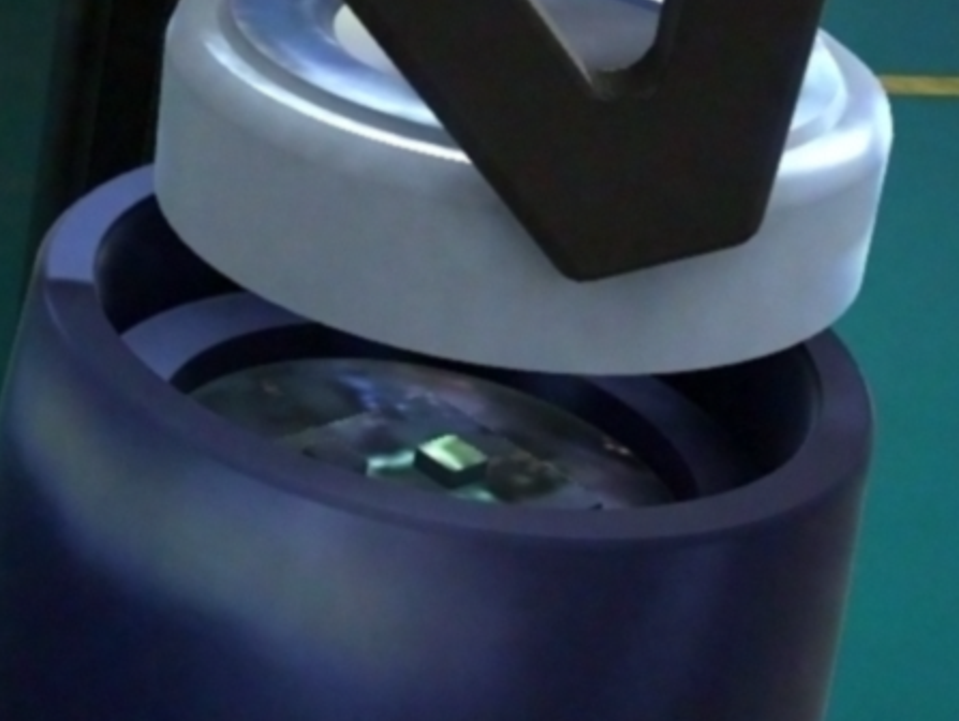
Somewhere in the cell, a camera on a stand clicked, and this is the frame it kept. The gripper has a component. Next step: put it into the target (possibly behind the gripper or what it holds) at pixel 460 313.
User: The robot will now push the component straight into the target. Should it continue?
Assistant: Not yet. Tilt the component's tail end 3.6° to the right, pivoting on its bottom. Move the component 2 mm to the left and 3 mm toward the viewer. Then push it straight in.
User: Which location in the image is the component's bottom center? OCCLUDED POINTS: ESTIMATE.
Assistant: (508, 204)
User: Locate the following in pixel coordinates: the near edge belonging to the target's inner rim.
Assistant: (420, 489)
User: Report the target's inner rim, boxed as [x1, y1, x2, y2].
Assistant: [101, 162, 821, 503]
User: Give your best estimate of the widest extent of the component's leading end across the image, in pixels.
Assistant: 716 px
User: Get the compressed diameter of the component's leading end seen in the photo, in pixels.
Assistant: 285 px
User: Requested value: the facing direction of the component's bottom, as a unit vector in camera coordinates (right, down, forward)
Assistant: [-0.11, 0.91, 0.41]
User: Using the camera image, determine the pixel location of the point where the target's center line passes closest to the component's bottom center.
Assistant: (481, 212)
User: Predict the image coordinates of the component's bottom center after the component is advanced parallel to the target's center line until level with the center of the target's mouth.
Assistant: (486, 303)
